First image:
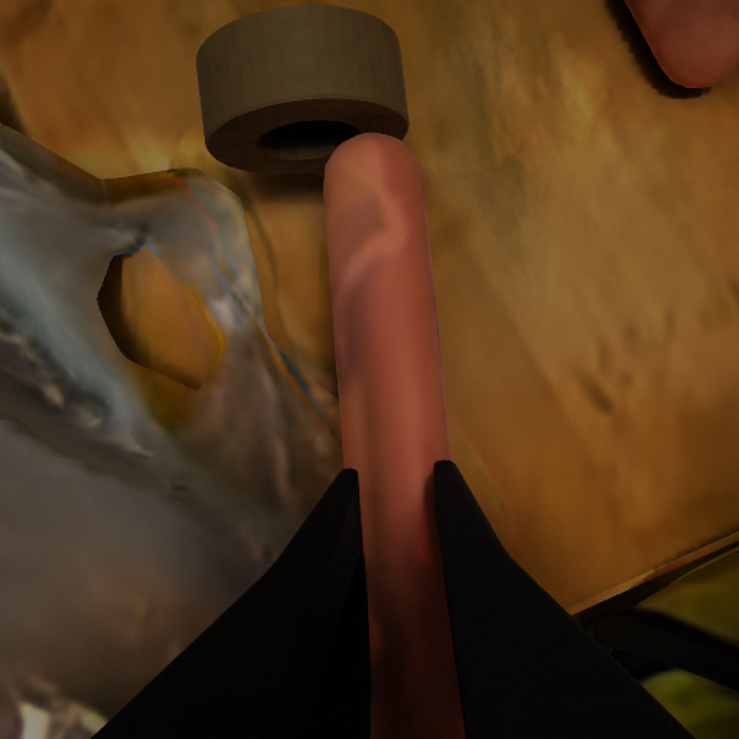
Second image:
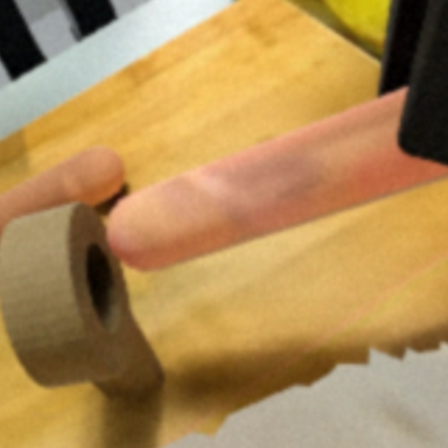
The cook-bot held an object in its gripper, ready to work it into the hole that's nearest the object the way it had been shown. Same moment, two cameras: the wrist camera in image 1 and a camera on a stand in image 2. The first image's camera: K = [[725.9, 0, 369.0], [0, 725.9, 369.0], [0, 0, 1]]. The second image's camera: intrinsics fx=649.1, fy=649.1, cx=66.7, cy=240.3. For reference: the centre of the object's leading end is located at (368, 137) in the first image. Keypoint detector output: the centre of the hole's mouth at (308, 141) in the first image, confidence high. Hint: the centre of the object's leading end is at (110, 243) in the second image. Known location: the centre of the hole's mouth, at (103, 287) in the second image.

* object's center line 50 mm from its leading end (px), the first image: (391, 399)
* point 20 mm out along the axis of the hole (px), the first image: (321, 243)
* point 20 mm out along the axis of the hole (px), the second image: (192, 267)
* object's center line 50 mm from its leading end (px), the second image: (332, 165)
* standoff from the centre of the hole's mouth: 2 mm
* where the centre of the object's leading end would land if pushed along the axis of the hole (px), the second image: (103, 245)
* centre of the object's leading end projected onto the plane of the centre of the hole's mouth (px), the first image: (367, 128)
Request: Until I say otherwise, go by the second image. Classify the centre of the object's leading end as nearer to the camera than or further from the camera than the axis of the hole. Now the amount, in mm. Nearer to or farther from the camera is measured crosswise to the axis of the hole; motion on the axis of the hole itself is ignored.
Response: further, 7 mm
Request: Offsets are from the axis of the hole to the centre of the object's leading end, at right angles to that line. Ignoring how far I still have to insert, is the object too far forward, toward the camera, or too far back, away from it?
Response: It's too far back.
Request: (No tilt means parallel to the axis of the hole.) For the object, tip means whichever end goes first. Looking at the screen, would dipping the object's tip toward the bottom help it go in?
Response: No
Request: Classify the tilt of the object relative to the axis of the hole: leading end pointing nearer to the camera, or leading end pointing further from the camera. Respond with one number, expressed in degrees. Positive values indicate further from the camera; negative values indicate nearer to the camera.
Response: 6
